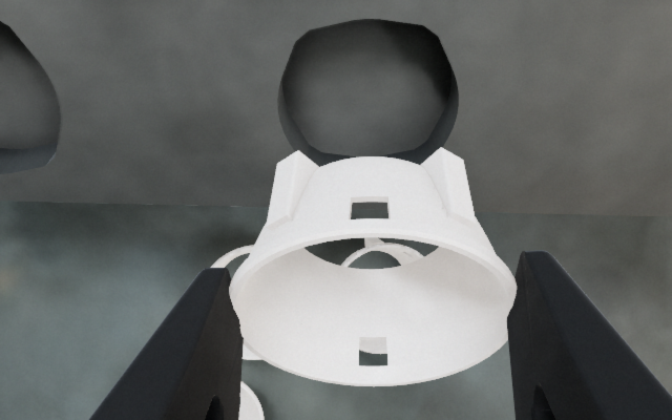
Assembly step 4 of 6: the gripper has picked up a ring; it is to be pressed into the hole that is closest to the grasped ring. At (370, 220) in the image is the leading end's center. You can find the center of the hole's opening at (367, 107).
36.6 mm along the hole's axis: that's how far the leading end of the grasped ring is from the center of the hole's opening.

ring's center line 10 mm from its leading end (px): (371, 275)
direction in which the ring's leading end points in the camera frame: [0.03, -0.76, 0.65]
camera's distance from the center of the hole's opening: 12.8 cm
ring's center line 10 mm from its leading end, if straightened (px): (372, 264)
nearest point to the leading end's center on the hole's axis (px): (373, 219)
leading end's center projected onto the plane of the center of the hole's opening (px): (365, 108)
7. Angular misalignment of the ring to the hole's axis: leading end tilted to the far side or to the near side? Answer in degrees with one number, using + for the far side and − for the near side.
-14
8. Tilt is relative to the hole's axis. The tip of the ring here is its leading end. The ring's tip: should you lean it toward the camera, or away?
away
